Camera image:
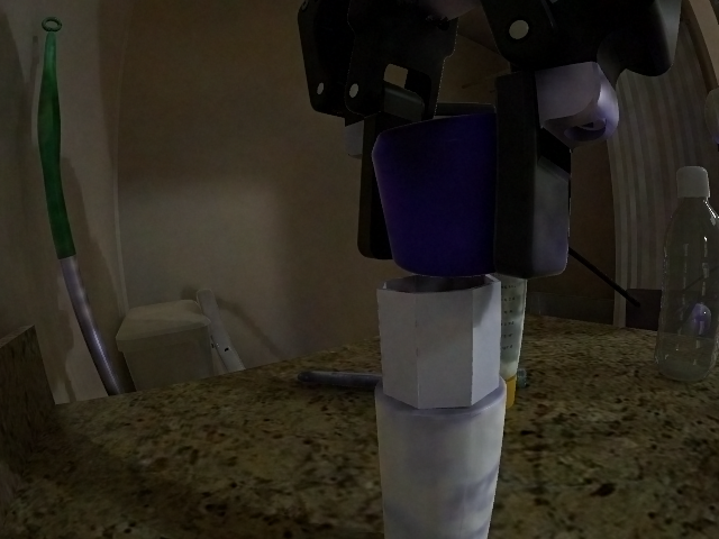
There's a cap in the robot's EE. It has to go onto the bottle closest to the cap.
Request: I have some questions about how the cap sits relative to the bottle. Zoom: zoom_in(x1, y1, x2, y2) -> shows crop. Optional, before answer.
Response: zoom_in(310, 120, 620, 430)
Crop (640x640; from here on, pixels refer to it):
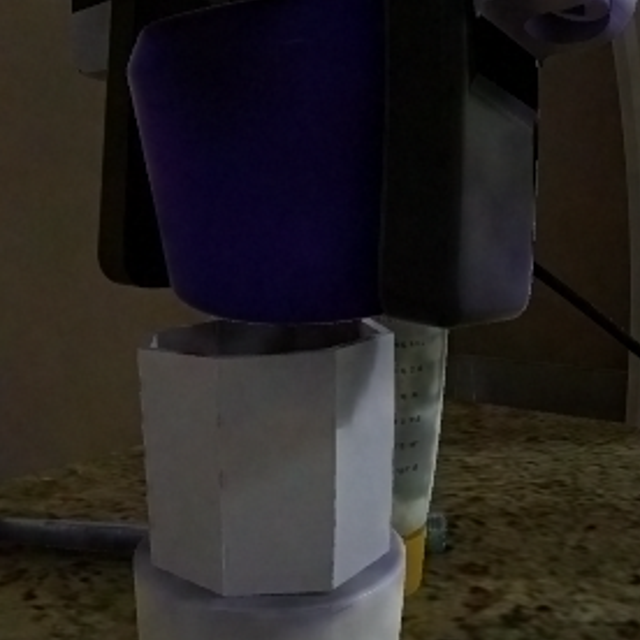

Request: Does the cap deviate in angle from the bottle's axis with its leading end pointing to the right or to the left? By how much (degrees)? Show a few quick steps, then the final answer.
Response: Leading end at (325, 273)
30 mm back along its center line: (286, 13)
If it were straight, that would be at (303, 20)
The difference has a component of 18.0 px to the left
At about 8.72 px/mm, that's 18.0 / 8.72 = 2.1 mm
Its rear end leans asin(2.1 / 30) = 4° that way, so its leading end points to the right
Final answer: right, 4 deg

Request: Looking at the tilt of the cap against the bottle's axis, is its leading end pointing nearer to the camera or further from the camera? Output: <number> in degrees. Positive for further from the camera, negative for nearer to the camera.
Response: 13

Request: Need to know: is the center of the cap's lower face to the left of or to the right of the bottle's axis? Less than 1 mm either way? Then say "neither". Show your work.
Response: Leading end at (325, 273), bottle at (262, 332)
Gap along the axis ≈ 6.7 mm
Pushed straight on, it lands at (328, 330)
Its miss has a component of 65.4 px to the right
Scale that way ≈ 8.35 px/mm
Offset = 65.4 / 8.35 = 7.8 mm
Final answer: right
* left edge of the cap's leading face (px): (175, 291)
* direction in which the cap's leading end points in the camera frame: [0.20, 0.93, 0.31]
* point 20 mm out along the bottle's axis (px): (251, 164)
